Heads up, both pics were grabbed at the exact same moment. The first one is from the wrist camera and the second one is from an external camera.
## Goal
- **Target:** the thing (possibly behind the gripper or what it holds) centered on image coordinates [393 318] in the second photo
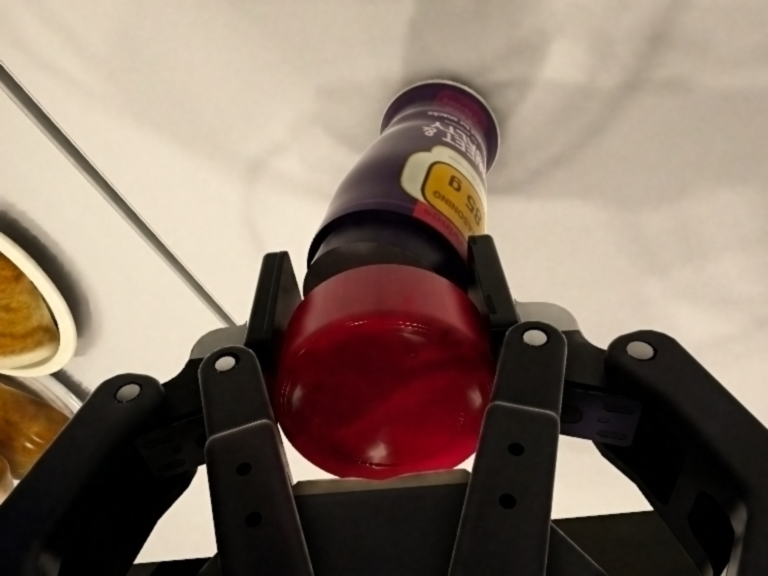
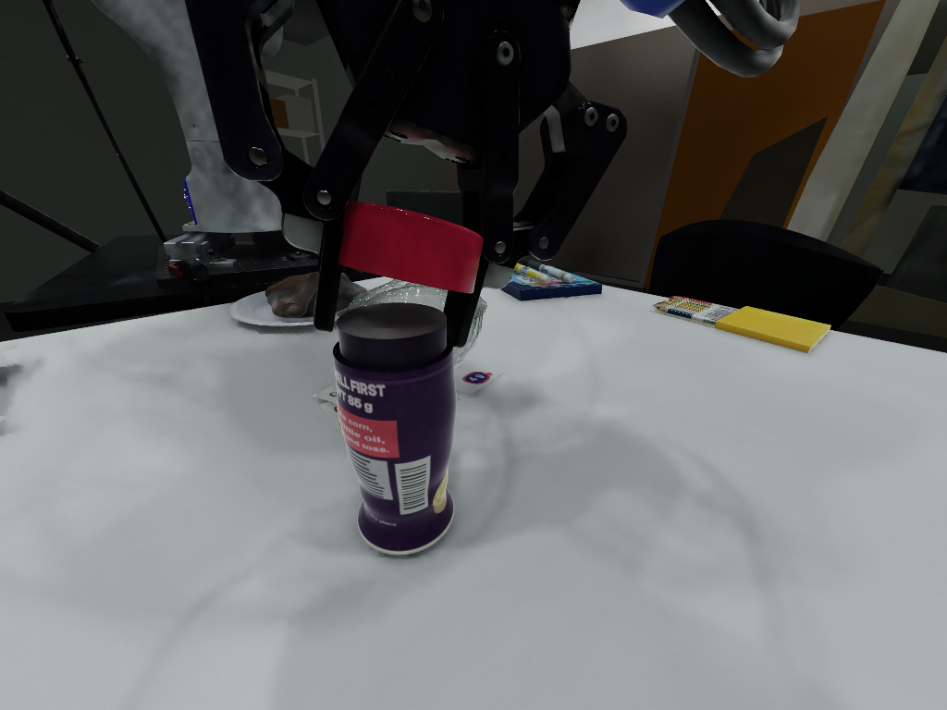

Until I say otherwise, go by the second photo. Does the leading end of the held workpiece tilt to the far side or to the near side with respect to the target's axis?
Near side

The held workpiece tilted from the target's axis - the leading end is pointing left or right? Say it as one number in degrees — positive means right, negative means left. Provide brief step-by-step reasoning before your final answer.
Leading end at (407, 278)
20 mm back along its center line: (417, 223)
If it were straight, that would be at (404, 222)
The difference has a component of 12.9 px right
At about 2.82 px/mm, that's 12.9 / 2.82 = 4.6 mm
Its tail end leans asin(4.6 / 20) = 13° that way, so its leading end points left
So: -13
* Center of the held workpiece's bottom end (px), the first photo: (386, 353)
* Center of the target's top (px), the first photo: (376, 307)
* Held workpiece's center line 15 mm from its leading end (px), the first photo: (387, 393)
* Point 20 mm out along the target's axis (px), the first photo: (356, 359)
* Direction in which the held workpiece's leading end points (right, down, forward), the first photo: [-0.01, -0.50, 0.86]
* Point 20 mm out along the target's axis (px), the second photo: (389, 266)
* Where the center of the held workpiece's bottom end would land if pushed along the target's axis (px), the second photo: (409, 317)
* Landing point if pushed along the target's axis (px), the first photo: (399, 312)
